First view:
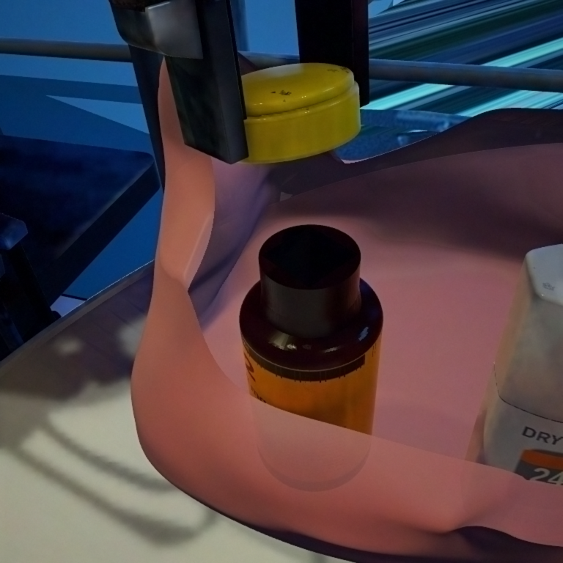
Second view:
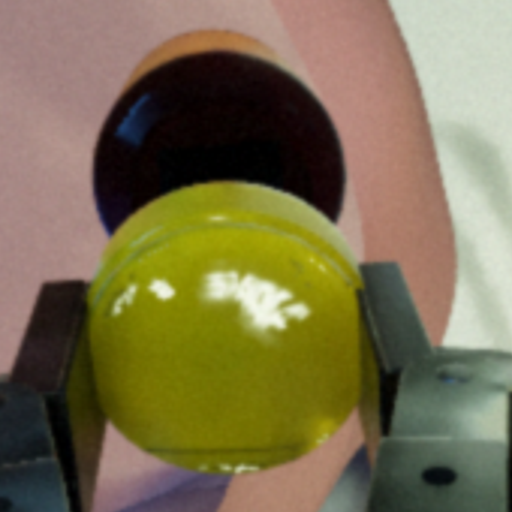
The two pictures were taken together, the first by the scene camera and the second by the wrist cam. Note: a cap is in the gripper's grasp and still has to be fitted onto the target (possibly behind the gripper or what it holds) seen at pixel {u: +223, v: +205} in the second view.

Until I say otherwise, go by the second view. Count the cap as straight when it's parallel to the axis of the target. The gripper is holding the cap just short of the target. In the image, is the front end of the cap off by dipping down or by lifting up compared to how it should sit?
up

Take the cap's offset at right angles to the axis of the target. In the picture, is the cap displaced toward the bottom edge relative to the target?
Yes

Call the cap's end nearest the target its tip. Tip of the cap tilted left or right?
Right

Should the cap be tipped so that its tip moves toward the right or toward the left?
Its tip should move toward the left.
